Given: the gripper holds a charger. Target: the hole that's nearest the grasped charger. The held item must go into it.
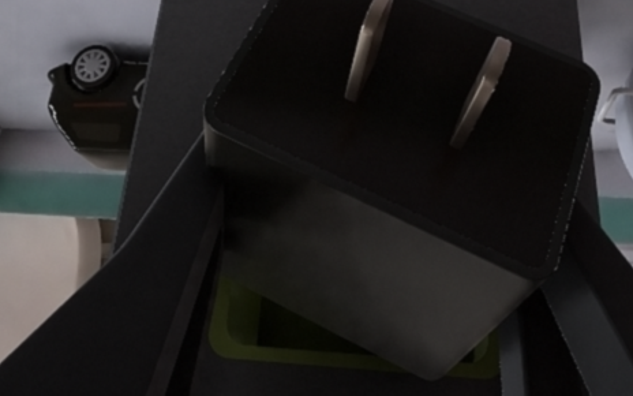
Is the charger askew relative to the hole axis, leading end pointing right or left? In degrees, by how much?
Left, 11°
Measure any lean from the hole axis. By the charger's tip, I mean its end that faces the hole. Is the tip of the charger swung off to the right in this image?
No.
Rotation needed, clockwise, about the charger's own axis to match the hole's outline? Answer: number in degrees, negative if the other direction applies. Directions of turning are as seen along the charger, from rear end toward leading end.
-20
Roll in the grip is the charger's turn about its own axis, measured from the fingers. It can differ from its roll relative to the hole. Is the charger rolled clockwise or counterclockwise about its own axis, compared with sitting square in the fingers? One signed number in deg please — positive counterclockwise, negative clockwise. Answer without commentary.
-19
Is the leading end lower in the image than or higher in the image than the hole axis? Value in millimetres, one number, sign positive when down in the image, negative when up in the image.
-0.4
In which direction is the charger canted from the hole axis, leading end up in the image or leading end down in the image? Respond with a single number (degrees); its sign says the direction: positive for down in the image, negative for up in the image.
7
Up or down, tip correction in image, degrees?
Up 7°
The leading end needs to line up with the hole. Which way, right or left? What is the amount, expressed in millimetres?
Right, 0.4 mm
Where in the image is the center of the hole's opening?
[358, 254]
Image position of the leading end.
[353, 243]
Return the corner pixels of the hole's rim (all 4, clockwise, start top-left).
[246, 160], [482, 171], [488, 364], [224, 343]
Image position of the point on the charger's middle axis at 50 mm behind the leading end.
[407, 100]
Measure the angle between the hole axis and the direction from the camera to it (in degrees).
11°
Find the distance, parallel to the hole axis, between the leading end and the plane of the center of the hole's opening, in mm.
Hard to tell from nearly end-on: roughly 4 to 19 mm. A side view would help.
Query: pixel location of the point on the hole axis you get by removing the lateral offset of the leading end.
[355, 246]
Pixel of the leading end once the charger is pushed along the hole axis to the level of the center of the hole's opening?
[355, 252]
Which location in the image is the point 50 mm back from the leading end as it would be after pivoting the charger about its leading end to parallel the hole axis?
[326, 152]
